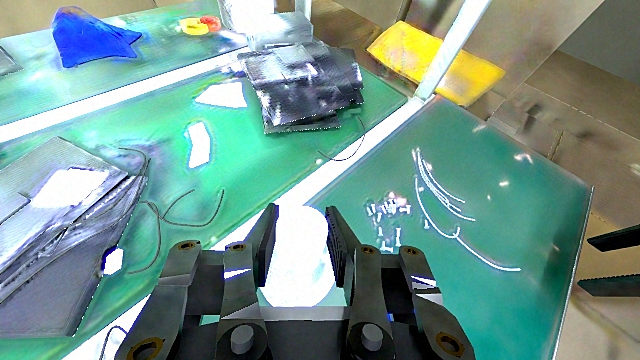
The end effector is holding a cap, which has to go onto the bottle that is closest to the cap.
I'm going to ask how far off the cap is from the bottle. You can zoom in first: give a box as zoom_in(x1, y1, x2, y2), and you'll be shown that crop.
zoom_in(260, 180, 360, 280)
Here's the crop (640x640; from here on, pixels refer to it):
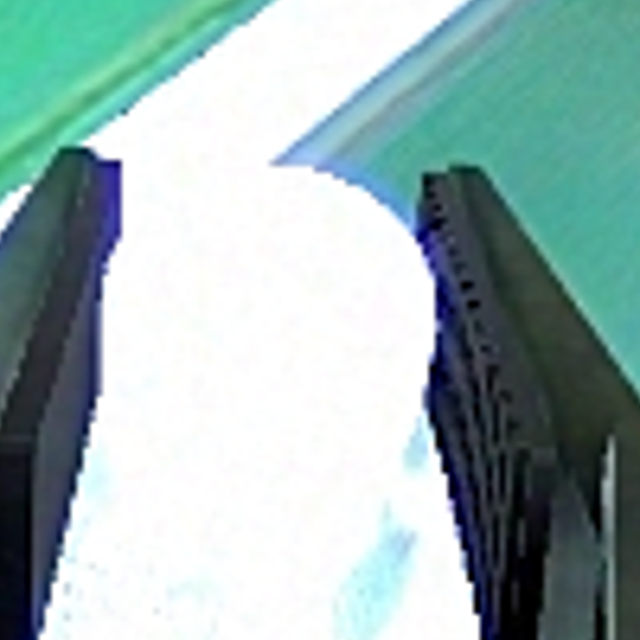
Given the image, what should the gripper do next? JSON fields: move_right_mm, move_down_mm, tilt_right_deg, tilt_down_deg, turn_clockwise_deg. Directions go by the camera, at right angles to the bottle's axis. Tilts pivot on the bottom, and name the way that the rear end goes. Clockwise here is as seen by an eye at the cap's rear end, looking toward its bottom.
{"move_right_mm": 2.1, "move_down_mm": 0.3, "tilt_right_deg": 0, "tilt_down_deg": 13, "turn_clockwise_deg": 0}
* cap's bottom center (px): [263, 373]
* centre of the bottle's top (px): [271, 435]
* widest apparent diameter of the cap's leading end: 320 px
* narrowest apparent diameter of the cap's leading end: 288 px
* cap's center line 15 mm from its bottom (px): [271, 300]
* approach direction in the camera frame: [-0.12, 0.52, 0.84]
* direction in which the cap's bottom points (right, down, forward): [-0.11, 0.70, 0.70]
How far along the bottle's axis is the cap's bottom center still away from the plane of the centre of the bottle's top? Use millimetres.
Can't tell exactly from nearly end-on: about 14 to 33 mm. A side view would settle it.
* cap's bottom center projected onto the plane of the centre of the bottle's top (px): [255, 432]
